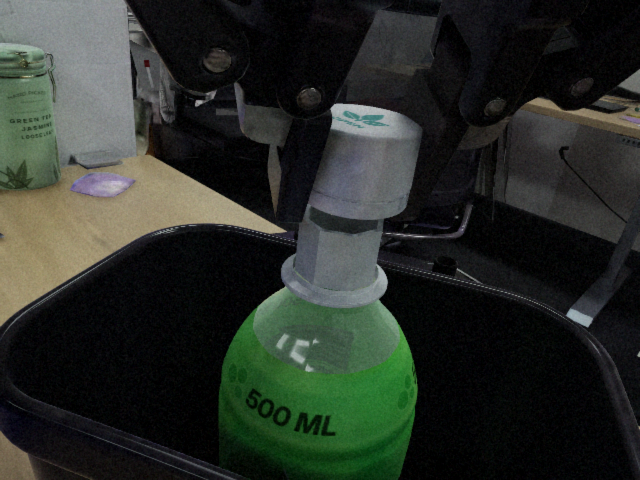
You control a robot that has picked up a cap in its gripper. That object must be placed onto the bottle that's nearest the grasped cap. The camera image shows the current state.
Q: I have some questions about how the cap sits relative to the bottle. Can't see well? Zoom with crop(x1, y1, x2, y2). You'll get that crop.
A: crop(280, 60, 460, 240)
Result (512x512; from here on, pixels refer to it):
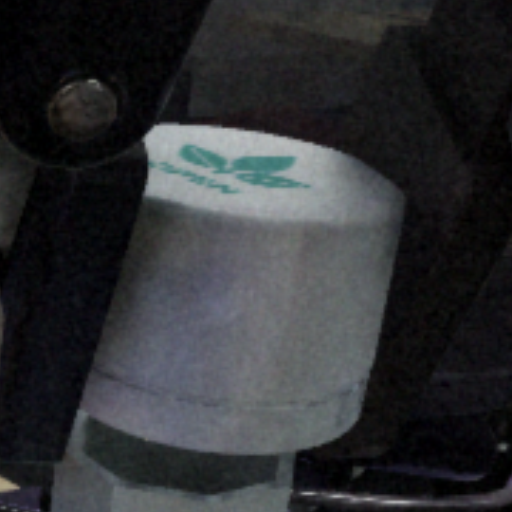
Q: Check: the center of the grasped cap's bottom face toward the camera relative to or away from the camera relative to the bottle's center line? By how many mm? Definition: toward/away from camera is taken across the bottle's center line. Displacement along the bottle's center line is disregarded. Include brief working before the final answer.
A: Lower end at [206, 384], bottle at [179, 445]
Gap along the axis ≈ 7.7 mm
Pushed straight on, it lands at [195, 457]
Its miss has a component of 9.8 px toward the camera
Scale that way ≈ 4.17 px/mm
Offset = 9.8 / 4.17 = 2.4 mm
Answer: 2.4 mm toward
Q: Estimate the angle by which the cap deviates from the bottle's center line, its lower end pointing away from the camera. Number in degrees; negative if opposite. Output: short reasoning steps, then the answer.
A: If it were straight, the cap would be seen about 69° from end-on
It's seen about 67° from end-on
Its tail end leans 69 - 67 = 2° toward the camera, so its lower end points away from the camera
Answer: 2
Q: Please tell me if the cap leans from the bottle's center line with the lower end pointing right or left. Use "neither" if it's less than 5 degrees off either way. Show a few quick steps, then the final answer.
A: Lower end at [206, 384]
20 mm back along its center line: [239, 175]
If it were straight, that would be at [238, 173]
The difference has a component of 1.1 px right
At about 11.43 px/mm, that's 1.1 / 11.43 = 0.1 mm
Its tail end leans asin(0.1 / 20) = 0° that way
Answer: neither
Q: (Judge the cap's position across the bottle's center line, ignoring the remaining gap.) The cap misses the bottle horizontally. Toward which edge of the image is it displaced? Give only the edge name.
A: right
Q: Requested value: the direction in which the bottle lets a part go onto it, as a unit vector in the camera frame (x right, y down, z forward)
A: [-0.11, 0.88, 0.45]
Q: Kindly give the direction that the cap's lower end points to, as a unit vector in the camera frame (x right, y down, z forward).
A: [-0.11, 0.87, 0.49]
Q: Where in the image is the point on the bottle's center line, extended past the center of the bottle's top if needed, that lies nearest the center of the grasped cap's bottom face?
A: [189, 373]
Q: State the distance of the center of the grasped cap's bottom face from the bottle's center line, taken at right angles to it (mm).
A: 2.9
